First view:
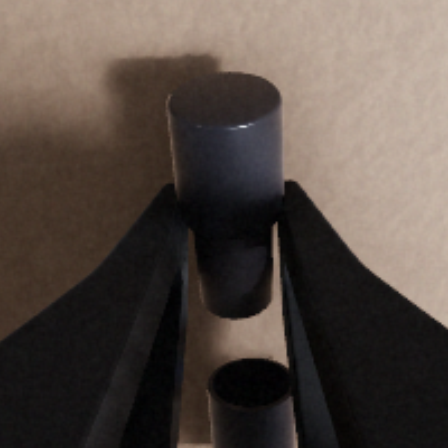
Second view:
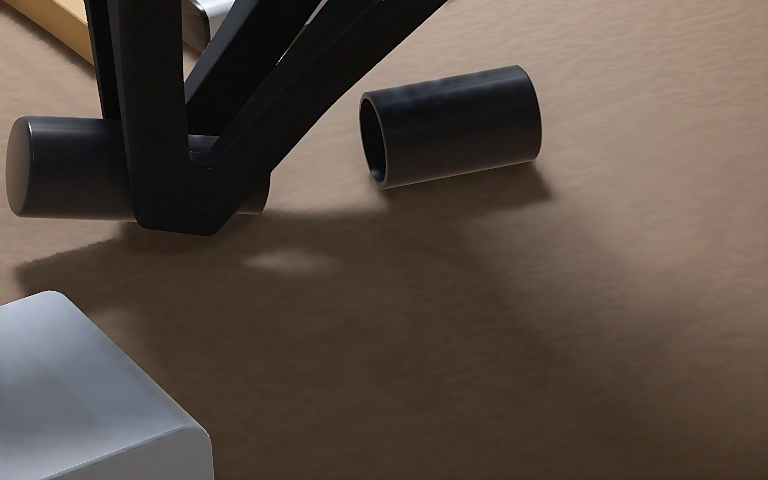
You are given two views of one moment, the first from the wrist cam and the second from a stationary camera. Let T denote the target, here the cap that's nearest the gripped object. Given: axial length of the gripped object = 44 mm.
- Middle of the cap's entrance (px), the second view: (372, 140)
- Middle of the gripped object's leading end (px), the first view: (236, 293)
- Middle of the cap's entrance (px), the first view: (251, 382)
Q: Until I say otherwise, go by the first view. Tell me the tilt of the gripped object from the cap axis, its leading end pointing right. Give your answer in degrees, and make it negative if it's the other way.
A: +1
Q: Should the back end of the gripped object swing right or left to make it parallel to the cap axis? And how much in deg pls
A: 1° right
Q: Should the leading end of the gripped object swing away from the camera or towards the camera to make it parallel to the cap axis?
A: Towards
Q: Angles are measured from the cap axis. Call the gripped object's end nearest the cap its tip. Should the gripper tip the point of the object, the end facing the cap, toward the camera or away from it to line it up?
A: Toward the camera
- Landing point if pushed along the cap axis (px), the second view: (376, 153)
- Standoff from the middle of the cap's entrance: 21.9 mm
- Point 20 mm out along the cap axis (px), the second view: (265, 161)
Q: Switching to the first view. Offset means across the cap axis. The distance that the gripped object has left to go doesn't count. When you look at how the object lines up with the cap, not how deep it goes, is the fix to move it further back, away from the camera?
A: No
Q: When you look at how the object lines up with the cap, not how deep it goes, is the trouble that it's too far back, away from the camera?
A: Yes
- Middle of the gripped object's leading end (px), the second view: (258, 176)
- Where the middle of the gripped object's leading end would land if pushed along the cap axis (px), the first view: (241, 378)
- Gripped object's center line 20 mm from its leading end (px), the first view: (231, 215)
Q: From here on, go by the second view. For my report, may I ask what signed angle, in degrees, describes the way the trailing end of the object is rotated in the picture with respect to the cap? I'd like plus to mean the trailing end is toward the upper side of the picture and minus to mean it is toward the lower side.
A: +12°
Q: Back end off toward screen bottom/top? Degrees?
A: Toward screen top, 12°
